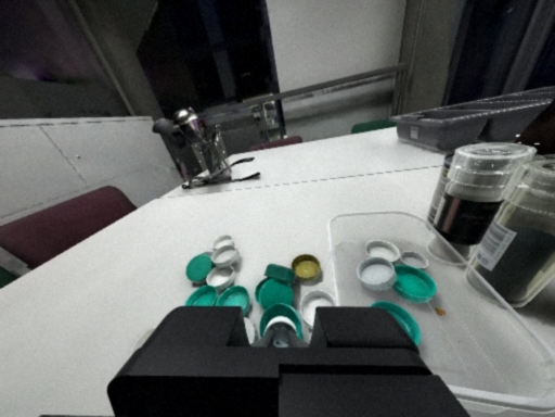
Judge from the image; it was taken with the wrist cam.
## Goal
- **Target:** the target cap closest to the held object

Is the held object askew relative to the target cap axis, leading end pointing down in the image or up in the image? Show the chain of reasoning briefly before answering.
Leading end at x=281, y=331
10 mm back along its center line: x=280, y=340
If it were straight, that would be at x=277, y=335
The difference has a component of 4.5 px down in the image
At about 1.57 px/mm, that's 4.5 / 1.57 = 2.9 mm
Its rear end leans asin(2.9 / 10) = 17° that way, so its leading end points up in the image
=> Up

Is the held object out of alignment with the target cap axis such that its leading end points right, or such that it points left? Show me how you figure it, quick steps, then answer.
Leading end at x=281, y=331
10 mm back along its center line: x=280, y=340
If it were straight, that would be at x=277, y=335
The difference has a component of 2.7 px right
At about 1.23 px/mm, that's 2.7 / 1.23 = 2.2 mm
Its rear end leans asin(2.2 / 10) = 13° that way, so its leading end points left
=> Left

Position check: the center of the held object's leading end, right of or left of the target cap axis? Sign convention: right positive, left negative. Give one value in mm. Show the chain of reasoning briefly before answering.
Leading end at x=281, y=331, target cap at x=279, y=328
Gap along the axis ≈ 16.1 mm
Pushed straight in, it lands at x=285, y=326
Its miss has a component of 6.1 px right
Scale that way ≈ 1.04 px/mm
Offset = 6.1 / 1.04 = 5.9 mm
=> 5.9
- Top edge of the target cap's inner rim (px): x=279, y=304
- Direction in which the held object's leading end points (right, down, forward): [0.05, 0.11, 0.99]
